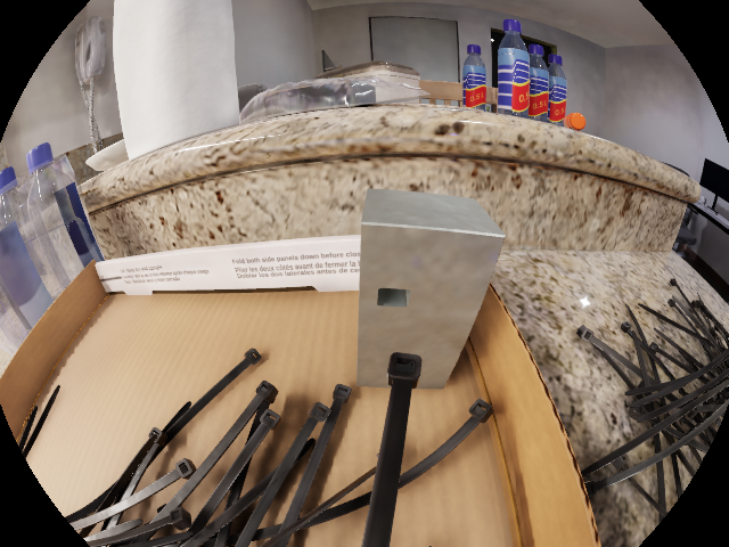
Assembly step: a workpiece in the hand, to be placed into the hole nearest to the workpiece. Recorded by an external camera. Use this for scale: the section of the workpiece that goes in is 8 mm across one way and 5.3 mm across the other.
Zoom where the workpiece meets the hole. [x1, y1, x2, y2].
[290, 230, 570, 510]
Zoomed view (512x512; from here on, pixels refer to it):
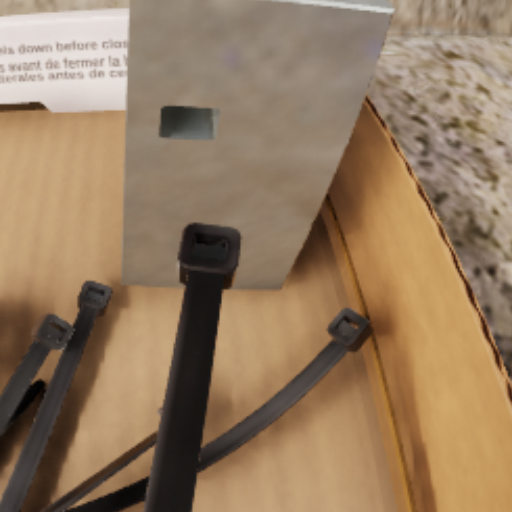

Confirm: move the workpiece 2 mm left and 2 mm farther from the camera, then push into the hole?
Not yet. Roll the workpiece 4.3° clockwise, as seen from its rear end. Then make that move, and guide it straight in.

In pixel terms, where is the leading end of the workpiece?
[209, 231]

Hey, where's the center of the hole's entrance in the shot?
[189, 123]

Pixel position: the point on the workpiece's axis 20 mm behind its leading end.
[214, 373]

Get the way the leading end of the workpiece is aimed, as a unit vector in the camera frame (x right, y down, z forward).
[0.06, -0.57, 0.82]

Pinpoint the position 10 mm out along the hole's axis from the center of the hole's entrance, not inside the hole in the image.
[190, 164]

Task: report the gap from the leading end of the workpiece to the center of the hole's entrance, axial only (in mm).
25

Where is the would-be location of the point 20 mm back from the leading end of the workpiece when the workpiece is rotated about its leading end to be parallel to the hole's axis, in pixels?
[214, 373]

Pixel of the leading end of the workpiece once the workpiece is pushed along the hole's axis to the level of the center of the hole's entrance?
[202, 113]
